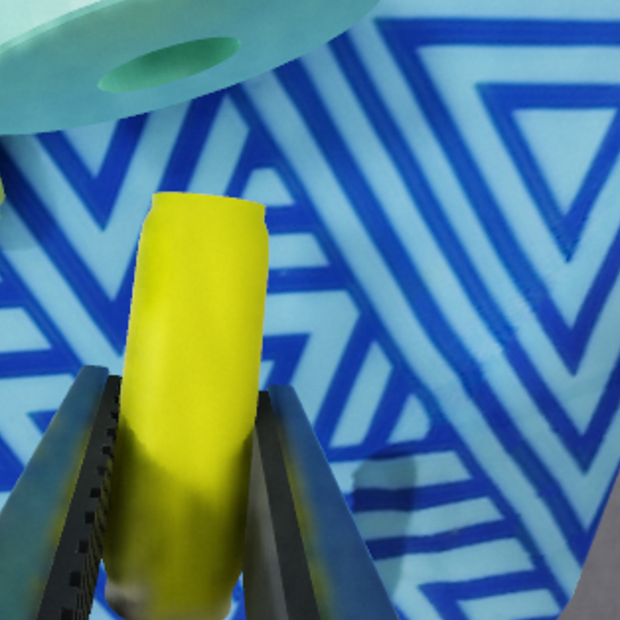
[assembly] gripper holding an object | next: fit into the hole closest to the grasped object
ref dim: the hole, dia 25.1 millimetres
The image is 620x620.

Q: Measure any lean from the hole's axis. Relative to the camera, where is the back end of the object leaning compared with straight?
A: Toward the camera

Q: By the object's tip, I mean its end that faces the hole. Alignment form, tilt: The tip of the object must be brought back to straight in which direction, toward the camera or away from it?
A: The tip must be brought back 5° toward the camera.

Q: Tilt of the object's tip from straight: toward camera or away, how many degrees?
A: Away, 5°

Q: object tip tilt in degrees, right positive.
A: 23

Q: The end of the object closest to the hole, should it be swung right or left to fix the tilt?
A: It should be swung left.

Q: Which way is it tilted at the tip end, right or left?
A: right
